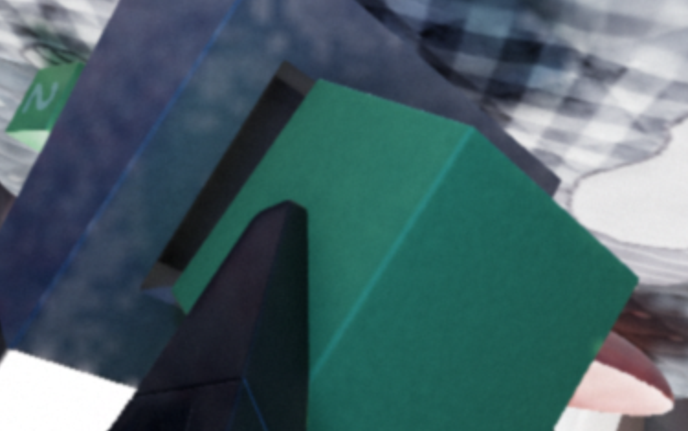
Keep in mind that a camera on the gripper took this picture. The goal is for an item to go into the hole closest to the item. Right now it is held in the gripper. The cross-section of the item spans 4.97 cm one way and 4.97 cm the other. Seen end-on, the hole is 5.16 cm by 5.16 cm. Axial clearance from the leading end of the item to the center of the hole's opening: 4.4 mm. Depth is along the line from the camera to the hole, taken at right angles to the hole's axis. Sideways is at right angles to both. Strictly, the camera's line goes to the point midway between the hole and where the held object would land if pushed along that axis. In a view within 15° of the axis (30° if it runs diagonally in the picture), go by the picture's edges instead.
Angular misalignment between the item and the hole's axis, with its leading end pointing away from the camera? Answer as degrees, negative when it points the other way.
+5

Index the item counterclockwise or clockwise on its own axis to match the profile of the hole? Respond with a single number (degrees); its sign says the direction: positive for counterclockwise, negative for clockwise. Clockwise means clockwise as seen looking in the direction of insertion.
+3

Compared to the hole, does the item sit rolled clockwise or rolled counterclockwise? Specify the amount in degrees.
Clockwise, 3 degrees

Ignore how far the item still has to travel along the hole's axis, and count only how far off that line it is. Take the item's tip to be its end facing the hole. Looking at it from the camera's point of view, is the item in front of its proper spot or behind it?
behind

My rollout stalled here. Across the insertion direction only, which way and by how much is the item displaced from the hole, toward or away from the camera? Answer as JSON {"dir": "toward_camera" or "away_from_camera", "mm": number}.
{"dir": "away_from_camera", "mm": 4.6}

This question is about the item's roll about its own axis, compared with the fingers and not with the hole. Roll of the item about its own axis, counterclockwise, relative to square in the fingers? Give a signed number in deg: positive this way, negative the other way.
-5

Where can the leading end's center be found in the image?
[333, 239]

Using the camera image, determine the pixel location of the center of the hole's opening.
[307, 224]

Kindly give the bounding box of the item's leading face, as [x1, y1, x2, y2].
[168, 76, 466, 385]

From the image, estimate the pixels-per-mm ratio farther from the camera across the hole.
3.8

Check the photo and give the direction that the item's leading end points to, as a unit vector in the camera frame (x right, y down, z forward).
[-0.49, -0.16, 0.86]

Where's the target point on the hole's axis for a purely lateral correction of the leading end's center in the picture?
[317, 232]

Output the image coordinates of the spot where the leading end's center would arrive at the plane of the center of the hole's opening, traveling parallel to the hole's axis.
[322, 232]
